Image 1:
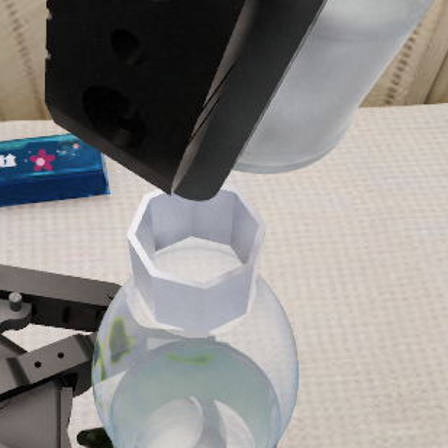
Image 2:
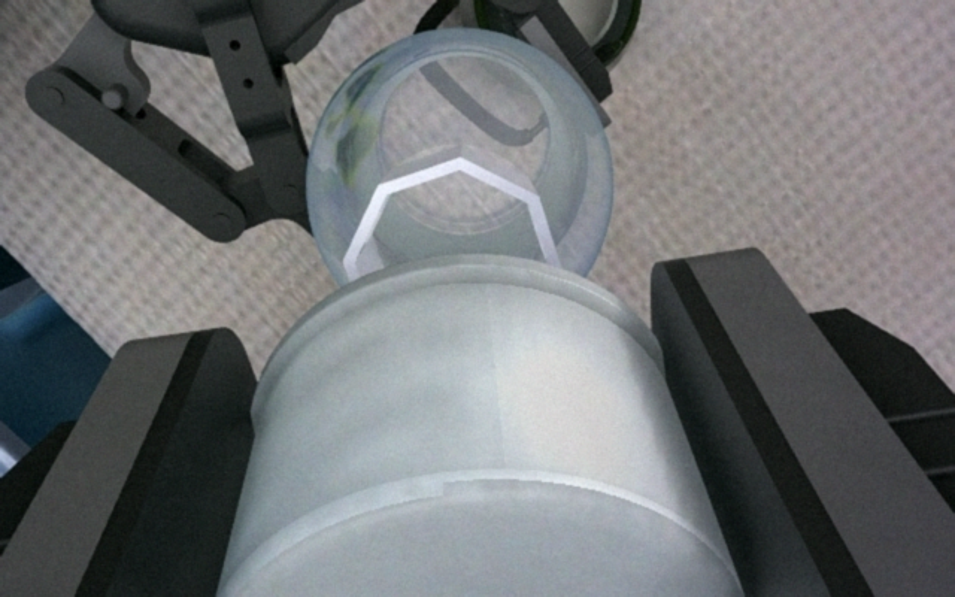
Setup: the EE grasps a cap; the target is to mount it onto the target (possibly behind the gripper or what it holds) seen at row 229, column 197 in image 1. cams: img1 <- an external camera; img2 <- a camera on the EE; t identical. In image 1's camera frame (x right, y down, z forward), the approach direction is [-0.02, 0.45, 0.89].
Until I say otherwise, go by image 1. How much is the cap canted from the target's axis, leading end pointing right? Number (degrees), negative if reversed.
-15.7
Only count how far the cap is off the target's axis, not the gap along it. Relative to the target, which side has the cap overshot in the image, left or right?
Right
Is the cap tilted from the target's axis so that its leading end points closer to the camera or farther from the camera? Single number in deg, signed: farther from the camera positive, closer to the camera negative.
7.6
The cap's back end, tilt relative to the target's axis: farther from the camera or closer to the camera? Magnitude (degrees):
7.6° closer
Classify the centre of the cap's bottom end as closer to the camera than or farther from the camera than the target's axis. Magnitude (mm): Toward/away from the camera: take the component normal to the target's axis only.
1.4 mm closer
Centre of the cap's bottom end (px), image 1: (237, 65)
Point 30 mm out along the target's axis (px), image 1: (197, 97)
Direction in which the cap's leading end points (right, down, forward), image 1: [-0.28, 0.30, 0.91]
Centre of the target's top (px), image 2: (453, 269)
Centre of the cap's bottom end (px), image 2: (467, 435)
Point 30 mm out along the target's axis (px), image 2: (447, 348)
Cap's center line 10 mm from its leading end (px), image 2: (473, 531)
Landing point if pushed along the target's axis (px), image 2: (468, 310)
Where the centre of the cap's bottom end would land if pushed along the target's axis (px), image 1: (225, 235)
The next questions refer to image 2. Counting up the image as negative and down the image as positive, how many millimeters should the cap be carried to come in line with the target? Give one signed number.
-5.3 mm
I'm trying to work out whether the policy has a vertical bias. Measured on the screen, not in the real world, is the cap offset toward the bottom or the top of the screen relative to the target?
Bottom
